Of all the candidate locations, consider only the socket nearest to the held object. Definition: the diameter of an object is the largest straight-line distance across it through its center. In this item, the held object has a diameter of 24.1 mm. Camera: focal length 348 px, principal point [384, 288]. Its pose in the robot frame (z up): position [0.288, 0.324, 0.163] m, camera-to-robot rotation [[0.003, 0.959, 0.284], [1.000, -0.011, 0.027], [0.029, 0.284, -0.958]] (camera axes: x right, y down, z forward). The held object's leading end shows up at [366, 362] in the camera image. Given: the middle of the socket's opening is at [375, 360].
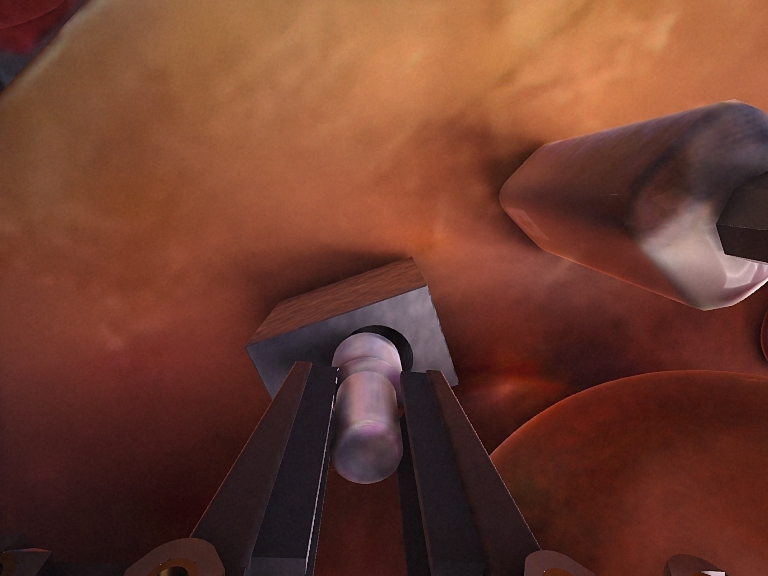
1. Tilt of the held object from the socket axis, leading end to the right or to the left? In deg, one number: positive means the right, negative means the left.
-1
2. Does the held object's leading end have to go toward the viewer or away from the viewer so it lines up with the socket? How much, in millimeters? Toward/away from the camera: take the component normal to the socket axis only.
toward, 0.7 mm
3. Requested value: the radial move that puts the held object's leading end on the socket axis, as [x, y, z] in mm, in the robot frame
[-0.6, 3.4, 0.0]
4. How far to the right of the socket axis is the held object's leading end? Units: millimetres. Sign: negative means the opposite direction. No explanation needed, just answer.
-3.3
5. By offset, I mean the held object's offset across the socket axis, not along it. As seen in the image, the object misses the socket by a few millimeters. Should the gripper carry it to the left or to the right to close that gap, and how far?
To the right, 3.3 mm
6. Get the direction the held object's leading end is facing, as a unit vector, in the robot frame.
[0.01, -0.02, -1.00]
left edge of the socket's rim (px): [337, 359]
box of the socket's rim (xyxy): [338, 325, 413, 392]
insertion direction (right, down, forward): [-0.03, -0.28, 0.96]
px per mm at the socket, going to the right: 2.8
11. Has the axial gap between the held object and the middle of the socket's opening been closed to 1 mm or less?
yes
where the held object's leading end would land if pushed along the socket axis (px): [366, 361]
